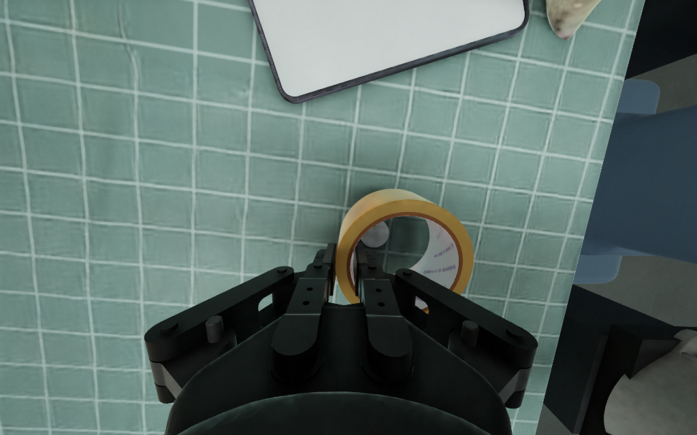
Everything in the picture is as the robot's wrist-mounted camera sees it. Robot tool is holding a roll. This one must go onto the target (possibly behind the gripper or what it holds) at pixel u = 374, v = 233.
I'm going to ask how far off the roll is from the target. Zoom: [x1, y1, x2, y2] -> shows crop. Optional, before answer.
[320, 160, 470, 310]
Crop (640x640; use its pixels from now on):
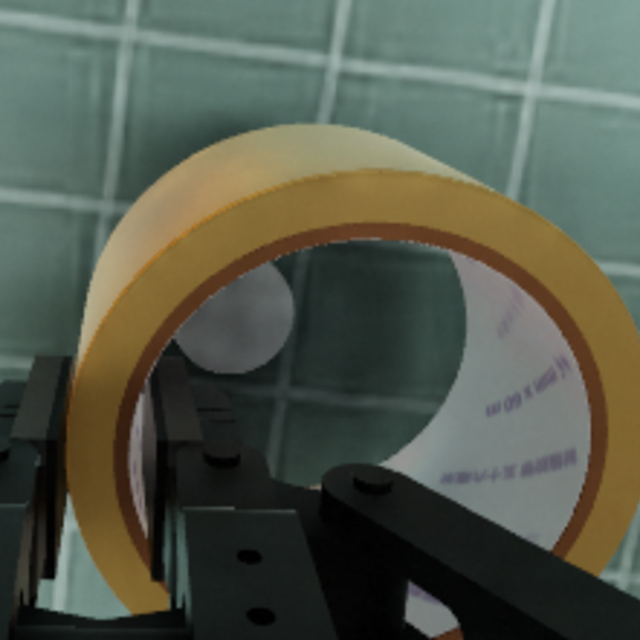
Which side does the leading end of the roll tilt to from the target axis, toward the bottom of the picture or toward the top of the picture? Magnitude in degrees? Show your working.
Leading end at x=297, y=337
50 mm back along its center line: x=352, y=447
If it were straight, that would be at x=376, y=414
The difference has a component of 33.3 px toward the bottom of the picture
At about 5.81 px/mm, that's 33.3 / 5.81 = 5.7 mm
Its tail end leans asin(5.7 / 50) = 7° that way, so its leading end points toward the top of the picture
Answer: up, 7 deg
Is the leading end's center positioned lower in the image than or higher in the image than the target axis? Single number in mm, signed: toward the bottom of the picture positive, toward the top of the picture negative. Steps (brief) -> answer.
Leading end at x=297, y=337, target at x=234, y=315
Gap along the axis ≈ 6.8 mm
Pushed straight on, it lands at x=290, y=330
Its miss has a component of 15.5 px toward the bottom of the picture
Scale that way ≈ 4.29 px/mm
Offset = 15.5 / 4.29 = 3.6 mm
Answer: 3.6
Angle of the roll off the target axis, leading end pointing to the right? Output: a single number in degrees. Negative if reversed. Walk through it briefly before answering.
Leading end at x=297, y=337
50 mm back along its center line: x=352, y=447
If it were straight, that would be at x=376, y=414
The difference has a component of 22.0 px to the left
At about 5.96 px/mm, that's 22.0 / 5.96 = 3.7 mm
Its tail end leans asin(3.7 / 50) = 4° that way, so its leading end points to the right
Answer: 4
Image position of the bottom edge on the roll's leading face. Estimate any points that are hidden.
x=287, y=526
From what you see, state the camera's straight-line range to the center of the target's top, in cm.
20.1 cm
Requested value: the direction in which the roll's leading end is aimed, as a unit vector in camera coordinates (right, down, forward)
[0.01, -0.26, 0.96]
